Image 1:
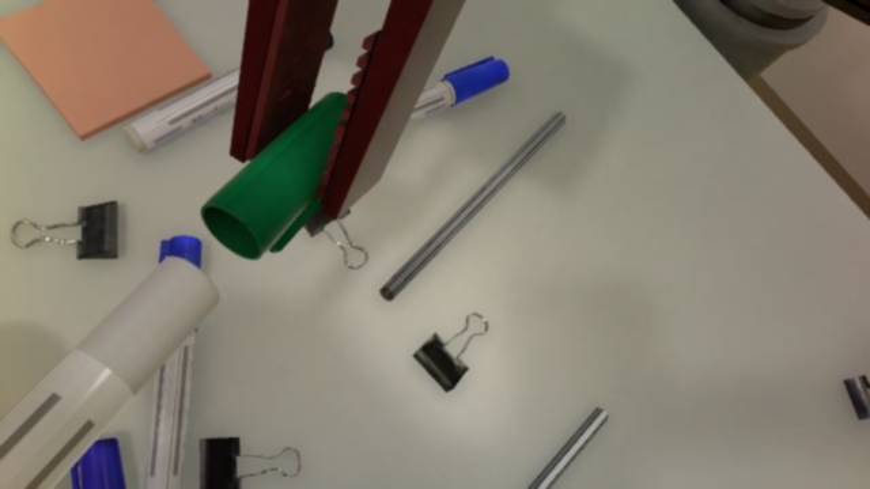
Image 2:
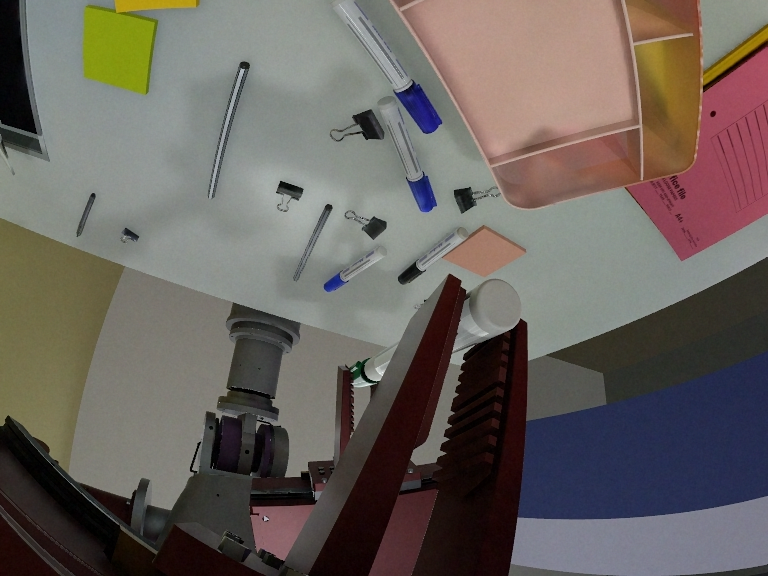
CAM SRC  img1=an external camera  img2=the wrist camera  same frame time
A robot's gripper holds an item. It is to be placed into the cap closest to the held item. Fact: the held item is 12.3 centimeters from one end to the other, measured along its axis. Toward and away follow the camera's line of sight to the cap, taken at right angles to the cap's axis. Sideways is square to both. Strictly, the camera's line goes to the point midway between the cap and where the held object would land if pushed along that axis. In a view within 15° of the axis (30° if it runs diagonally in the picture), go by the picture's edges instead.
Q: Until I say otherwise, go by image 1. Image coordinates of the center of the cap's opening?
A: [231, 232]
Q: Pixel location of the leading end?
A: [194, 278]
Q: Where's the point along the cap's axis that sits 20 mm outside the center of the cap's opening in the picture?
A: [163, 302]
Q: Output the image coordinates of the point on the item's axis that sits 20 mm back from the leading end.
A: [119, 357]
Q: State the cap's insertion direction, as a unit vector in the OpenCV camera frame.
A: [0.48, -0.68, 0.56]
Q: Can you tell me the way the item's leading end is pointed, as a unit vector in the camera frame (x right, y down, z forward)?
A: [0.47, -0.67, 0.57]
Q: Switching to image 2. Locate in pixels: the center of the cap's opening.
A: [372, 370]
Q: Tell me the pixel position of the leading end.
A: [375, 369]
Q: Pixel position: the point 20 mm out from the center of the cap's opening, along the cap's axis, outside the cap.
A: [381, 365]
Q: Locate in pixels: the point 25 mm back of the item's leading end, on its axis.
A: [388, 363]
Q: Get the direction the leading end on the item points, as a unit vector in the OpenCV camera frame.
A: [-0.27, 0.34, 0.90]
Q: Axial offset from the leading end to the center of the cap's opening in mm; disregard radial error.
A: 13.2 mm
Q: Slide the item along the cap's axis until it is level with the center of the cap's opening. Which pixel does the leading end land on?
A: [370, 372]
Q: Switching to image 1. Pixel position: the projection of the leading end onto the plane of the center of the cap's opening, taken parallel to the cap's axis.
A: [237, 233]
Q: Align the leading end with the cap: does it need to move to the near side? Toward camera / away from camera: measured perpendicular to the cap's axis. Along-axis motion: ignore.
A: no
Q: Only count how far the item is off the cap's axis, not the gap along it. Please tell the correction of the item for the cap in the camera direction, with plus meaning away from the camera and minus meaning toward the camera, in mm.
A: +1.7 mm
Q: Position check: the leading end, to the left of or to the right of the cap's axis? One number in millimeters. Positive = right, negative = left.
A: 1.1
